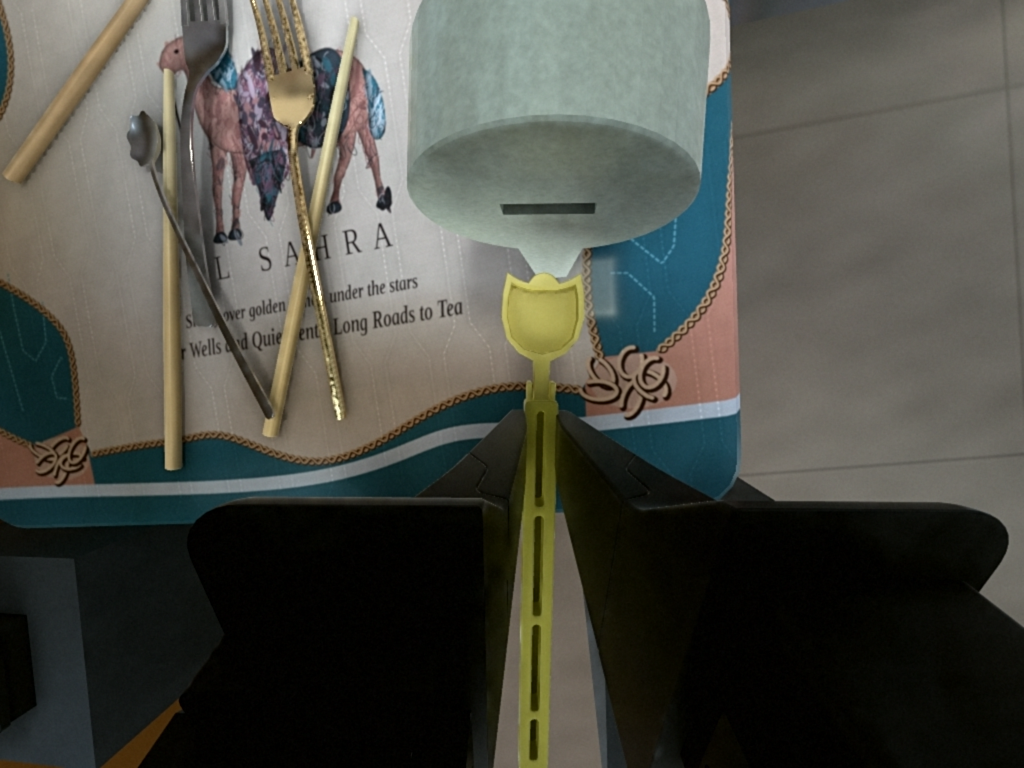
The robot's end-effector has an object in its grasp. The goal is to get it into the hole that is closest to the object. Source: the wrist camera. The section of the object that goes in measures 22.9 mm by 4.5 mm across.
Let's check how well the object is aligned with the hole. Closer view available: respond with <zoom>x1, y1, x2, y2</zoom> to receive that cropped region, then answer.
<zoom>240, 120, 690, 570</zoom>
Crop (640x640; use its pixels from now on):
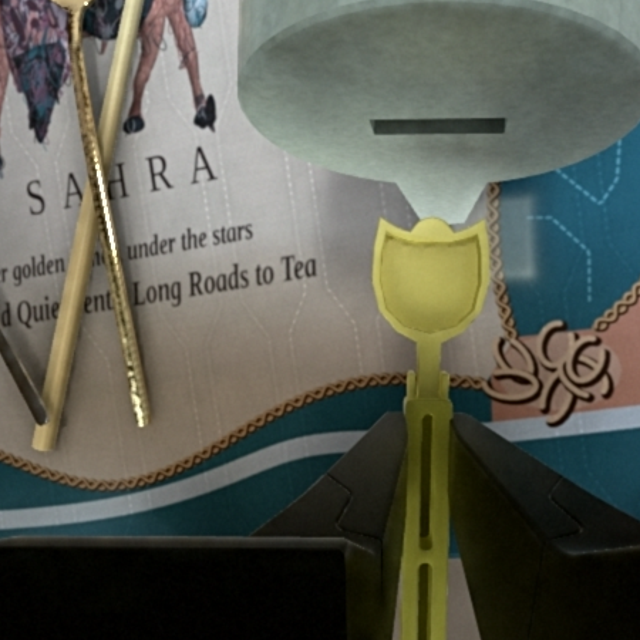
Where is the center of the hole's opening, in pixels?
(437, 126)
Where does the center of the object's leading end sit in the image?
(431, 218)
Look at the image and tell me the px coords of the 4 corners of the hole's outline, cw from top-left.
(368, 119), (508, 117), (504, 133), (374, 134)
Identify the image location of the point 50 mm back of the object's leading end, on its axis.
(425, 467)
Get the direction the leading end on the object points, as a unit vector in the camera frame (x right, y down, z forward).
[0.01, -0.99, -0.13]
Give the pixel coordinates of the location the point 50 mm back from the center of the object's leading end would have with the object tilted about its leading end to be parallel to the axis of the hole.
(420, 472)
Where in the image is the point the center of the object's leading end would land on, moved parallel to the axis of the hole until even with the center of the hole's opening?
(435, 130)
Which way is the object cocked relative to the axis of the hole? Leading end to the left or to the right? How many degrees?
left, 1°
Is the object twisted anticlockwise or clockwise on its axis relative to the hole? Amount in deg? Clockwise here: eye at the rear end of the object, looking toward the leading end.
clockwise, 8°
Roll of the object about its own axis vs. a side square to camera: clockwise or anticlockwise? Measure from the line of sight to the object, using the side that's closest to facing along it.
clockwise
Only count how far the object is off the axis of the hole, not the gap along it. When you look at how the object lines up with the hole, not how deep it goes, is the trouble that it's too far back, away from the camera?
Yes
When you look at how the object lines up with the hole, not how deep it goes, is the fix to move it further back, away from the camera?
No
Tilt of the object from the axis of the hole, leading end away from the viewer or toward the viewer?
toward
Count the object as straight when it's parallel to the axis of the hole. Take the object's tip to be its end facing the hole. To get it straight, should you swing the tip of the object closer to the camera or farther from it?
farther
